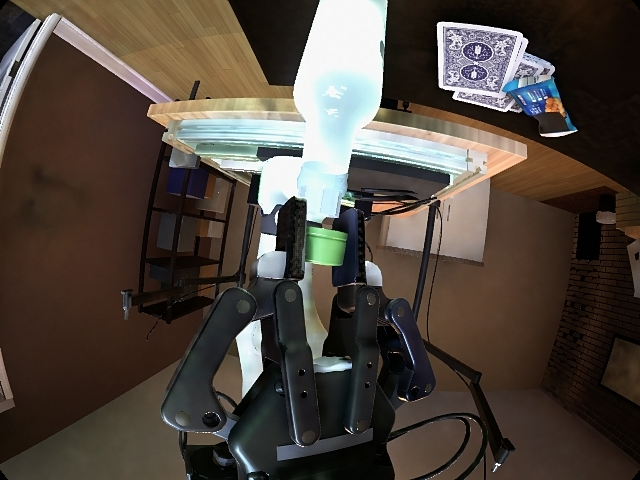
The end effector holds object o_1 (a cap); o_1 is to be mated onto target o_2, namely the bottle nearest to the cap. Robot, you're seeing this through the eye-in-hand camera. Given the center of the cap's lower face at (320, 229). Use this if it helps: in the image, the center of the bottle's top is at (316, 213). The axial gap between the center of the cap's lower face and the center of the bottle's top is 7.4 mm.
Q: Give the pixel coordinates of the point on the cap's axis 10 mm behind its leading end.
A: (316, 249)
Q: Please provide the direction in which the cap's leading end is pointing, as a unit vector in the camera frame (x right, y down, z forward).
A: [0.16, -0.99, 0.00]
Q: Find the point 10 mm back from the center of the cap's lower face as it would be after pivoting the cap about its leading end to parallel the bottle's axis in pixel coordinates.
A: (316, 249)
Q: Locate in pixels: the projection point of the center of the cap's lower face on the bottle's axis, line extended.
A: (314, 228)
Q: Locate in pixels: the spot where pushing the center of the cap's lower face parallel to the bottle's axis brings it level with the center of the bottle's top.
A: (322, 214)
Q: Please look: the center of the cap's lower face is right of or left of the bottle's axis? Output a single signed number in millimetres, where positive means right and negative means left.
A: 3
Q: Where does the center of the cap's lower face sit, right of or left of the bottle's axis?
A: right
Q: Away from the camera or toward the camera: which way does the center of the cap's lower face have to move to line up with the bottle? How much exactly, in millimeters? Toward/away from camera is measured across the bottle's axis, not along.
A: Can't tell exactly from this view: somewhere between 4 mm toward and 21 mm away. A closer look or another angle would help.
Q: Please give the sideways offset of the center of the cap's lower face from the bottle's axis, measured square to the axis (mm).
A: 4
